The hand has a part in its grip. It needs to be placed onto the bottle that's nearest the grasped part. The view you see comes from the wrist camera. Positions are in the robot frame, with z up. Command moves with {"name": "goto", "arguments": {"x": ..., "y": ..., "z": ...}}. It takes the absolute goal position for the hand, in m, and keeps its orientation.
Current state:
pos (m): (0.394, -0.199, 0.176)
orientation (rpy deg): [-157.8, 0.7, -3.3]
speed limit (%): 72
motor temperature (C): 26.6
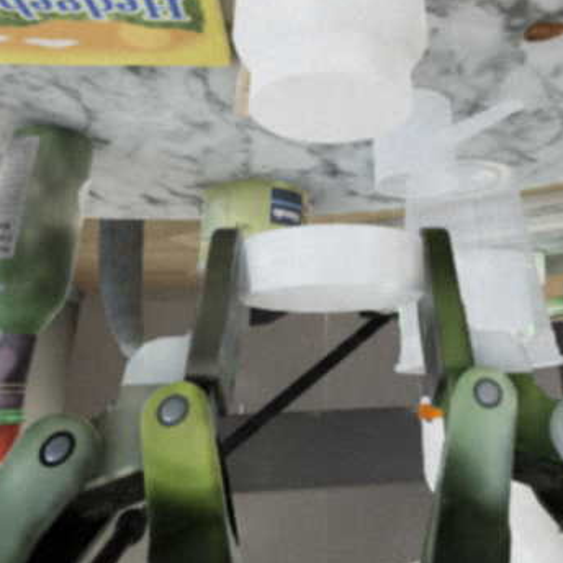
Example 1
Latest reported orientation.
[-157.8, 0.7, -3.3]

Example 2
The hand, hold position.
{"name": "goto", "arguments": {"x": 0.394, "y": -0.199, "z": 0.176}}

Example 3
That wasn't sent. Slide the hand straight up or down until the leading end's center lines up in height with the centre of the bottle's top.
{"name": "goto", "arguments": {"x": 0.394, "y": -0.199, "z": 0.145}}
